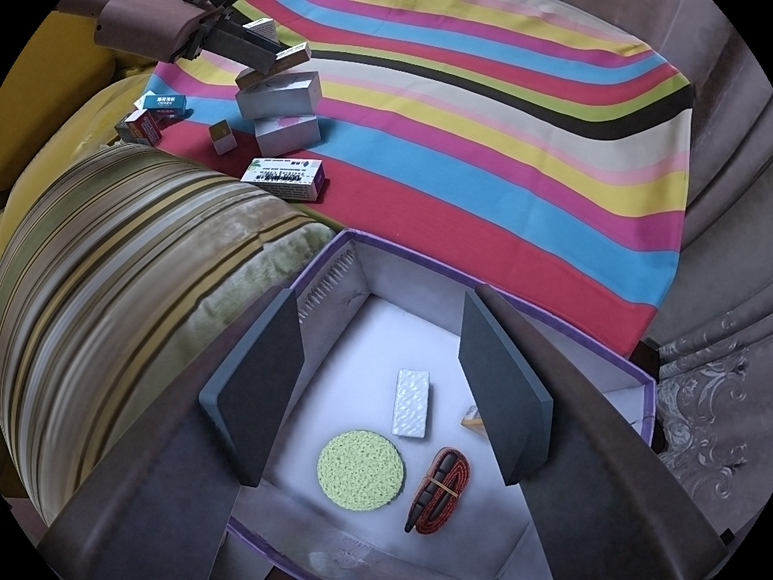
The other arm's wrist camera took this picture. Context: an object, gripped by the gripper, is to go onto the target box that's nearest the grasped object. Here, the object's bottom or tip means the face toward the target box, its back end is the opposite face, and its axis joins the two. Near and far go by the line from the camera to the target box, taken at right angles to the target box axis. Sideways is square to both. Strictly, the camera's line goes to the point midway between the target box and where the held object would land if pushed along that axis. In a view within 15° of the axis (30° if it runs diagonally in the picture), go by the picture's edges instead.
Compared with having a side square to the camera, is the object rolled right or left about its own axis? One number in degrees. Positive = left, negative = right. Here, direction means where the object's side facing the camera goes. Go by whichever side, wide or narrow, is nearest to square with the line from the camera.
15
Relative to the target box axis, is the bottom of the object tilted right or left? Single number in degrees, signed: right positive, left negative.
12
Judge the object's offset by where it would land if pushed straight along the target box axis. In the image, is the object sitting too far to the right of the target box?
Yes
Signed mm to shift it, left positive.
3 mm
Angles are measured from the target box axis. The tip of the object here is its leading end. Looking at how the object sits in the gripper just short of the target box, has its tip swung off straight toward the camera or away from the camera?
Its tip has swung 6° toward the camera.
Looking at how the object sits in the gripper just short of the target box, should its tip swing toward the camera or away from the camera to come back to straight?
Its tip should swing 6° away from the camera.
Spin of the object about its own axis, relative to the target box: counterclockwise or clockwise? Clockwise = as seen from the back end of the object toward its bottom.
counterclockwise
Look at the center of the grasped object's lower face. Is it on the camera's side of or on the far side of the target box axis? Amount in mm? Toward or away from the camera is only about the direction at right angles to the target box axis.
Unclear from this view: probably between 5 mm to the camera's side and 8 mm to the far side. I'd look again from closer, or from another side.
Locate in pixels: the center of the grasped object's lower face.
(276, 70)
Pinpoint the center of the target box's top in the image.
(275, 81)
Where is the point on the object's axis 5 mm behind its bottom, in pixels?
(274, 67)
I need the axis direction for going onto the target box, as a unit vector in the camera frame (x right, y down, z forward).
[-0.01, 0.43, 0.90]
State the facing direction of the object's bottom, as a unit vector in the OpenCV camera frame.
[0.23, 0.43, 0.87]
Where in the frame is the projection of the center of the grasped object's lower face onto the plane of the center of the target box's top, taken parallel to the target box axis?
(278, 79)
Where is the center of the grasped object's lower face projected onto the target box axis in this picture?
(273, 72)
